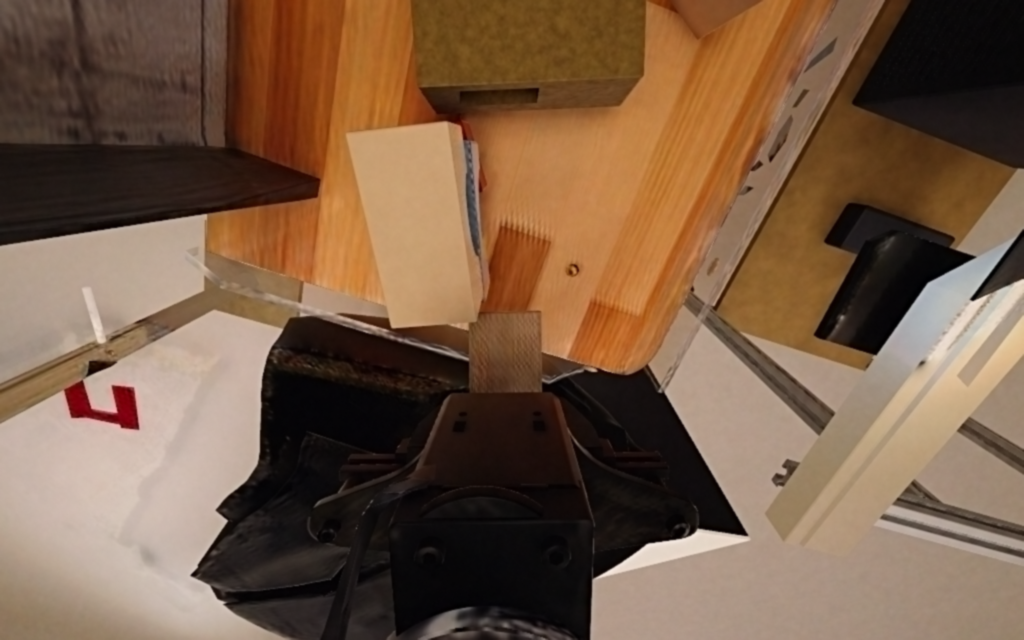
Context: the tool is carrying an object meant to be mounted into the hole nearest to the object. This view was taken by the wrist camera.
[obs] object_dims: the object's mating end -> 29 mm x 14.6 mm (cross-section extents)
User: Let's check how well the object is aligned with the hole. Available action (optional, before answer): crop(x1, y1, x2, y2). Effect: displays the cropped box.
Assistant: crop(320, 0, 860, 540)
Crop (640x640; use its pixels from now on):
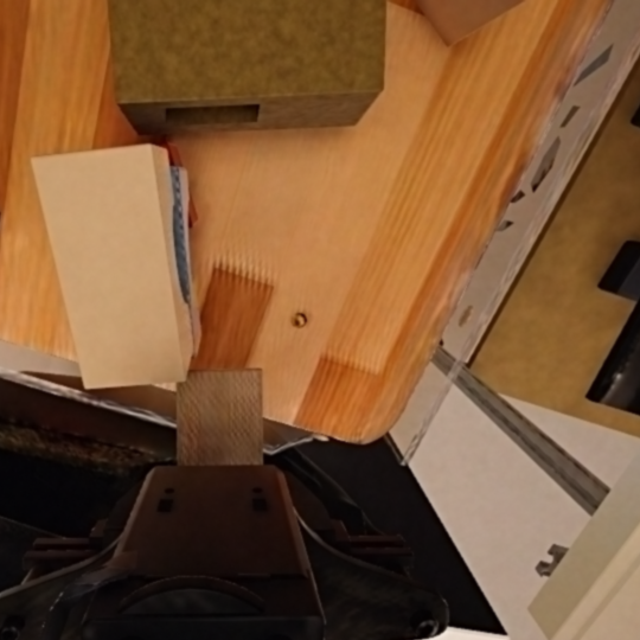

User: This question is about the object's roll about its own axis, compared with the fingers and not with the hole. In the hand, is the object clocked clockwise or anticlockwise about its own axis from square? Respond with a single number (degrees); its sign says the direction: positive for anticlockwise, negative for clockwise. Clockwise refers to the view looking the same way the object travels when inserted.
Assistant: 0

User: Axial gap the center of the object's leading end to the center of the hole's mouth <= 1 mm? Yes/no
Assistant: No

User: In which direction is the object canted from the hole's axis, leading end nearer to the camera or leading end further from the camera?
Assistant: Further

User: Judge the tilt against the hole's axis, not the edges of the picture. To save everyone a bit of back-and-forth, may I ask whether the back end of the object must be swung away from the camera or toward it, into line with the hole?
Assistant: Away
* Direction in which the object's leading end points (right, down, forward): [-0.02, -1.00, -0.04]

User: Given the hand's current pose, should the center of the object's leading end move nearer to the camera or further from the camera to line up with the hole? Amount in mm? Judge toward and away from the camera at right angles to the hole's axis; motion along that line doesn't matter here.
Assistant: 6.6 mm further

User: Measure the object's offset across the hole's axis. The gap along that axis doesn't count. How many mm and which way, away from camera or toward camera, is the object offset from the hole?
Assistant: 6.6 mm toward the camera.
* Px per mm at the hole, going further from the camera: 1.0
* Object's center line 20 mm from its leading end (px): (220, 425)
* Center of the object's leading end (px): (219, 368)
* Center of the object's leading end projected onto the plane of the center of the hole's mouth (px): (209, 108)
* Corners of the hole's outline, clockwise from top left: (158, 108), (259, 104), (257, 122), (166, 126)
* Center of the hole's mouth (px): (210, 115)
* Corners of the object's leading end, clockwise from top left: (175, 370), (180, 369), (259, 367), (262, 368)

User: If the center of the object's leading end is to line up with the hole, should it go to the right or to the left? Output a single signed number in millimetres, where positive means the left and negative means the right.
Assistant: -0.2
